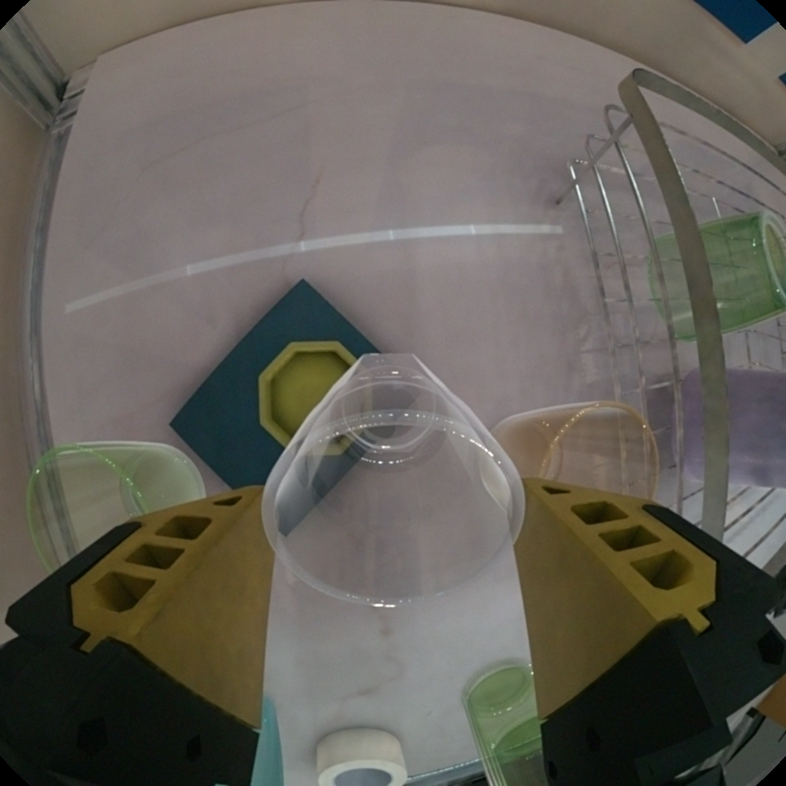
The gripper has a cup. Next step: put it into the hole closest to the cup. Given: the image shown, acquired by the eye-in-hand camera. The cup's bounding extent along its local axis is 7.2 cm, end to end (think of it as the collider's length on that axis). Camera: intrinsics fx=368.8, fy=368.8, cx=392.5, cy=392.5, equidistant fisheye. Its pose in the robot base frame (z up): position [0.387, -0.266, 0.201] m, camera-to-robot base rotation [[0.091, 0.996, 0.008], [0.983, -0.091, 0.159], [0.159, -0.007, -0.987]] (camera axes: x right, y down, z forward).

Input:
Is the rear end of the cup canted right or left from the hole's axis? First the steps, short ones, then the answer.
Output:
Leading end at [388, 405]
50 mm back along its center line: [392, 478]
If it were straight, that would be at [415, 410]
The difference has a component of 20.7 px left
At about 3.55 px/mm, that's 20.7 / 3.55 = 5.8 mm
Its rear end leans asin(5.8 / 50) = 7° that way, so its leading end points right
=> Left

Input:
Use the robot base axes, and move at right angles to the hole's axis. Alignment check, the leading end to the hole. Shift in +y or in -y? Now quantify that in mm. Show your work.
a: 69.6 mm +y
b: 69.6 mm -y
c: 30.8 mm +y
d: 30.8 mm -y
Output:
Move right ≈ -31.0 mm, along [0.09, 1.00, 0.00]
Move down in the image ≈ -2.5 mm, along [1.00, -0.09, 0.00]
y: -31.0 × 1.0 + -2.5 × -0.09 = -30.8 mm
=> d

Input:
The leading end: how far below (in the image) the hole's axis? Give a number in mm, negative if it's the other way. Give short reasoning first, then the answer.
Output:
Leading end at [388, 405], hole at [315, 398]
Gap along the axis ≈ 28.5 mm
Pushed straight in, it lands at [380, 403]
Its miss has a component of 5.3 px down in the image
Scale that way ≈ 2.1 px/mm
Offset = 5.3 / 2.1 = 2.5 mm
=> 2.5

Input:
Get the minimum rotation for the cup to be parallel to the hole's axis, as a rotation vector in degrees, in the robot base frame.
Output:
[-9, -23, 0]

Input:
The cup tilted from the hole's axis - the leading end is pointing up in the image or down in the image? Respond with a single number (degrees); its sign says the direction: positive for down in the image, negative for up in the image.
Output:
-23

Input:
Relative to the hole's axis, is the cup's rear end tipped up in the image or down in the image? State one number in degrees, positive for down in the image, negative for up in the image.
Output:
23

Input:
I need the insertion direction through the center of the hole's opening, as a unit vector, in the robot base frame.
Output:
[0.00, 0.00, -1.00]

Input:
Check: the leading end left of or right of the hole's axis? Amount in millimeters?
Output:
Right, 31.0 mm

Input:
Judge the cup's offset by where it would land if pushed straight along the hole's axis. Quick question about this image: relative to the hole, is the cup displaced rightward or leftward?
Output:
It's displaced rightward.

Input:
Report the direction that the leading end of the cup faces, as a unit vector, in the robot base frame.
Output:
[-0.38, 0.15, -0.91]
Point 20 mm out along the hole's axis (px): [312, 399]
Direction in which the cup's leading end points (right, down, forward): [-0.03, -0.39, 0.92]
